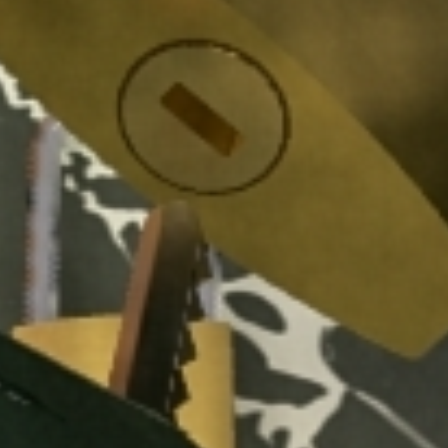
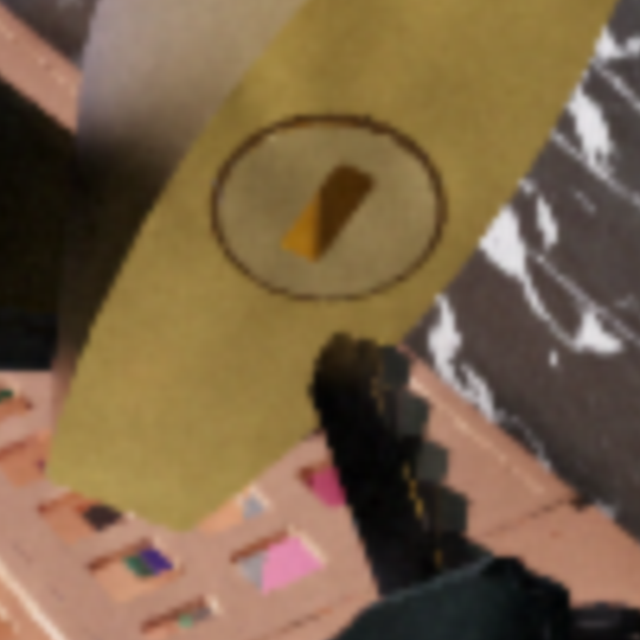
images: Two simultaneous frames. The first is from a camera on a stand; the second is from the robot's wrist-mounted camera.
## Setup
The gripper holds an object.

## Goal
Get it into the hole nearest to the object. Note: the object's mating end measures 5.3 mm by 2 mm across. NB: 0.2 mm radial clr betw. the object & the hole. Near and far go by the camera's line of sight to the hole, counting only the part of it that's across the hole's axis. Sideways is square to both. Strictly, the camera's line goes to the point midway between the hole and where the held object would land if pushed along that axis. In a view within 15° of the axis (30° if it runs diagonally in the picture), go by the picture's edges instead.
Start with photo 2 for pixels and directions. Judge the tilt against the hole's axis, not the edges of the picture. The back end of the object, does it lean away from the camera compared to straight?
No
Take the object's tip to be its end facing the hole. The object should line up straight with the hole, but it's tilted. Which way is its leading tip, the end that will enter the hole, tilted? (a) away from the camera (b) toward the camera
a
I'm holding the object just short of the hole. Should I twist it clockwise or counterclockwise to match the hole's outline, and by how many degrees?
Counterclockwise, 10 degrees.
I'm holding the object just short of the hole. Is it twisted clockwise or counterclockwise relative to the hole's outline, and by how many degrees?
Clockwise, 10 degrees.
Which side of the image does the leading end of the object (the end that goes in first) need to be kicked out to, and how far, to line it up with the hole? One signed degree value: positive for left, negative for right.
-12°
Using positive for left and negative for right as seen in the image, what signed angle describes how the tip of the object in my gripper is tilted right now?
12°
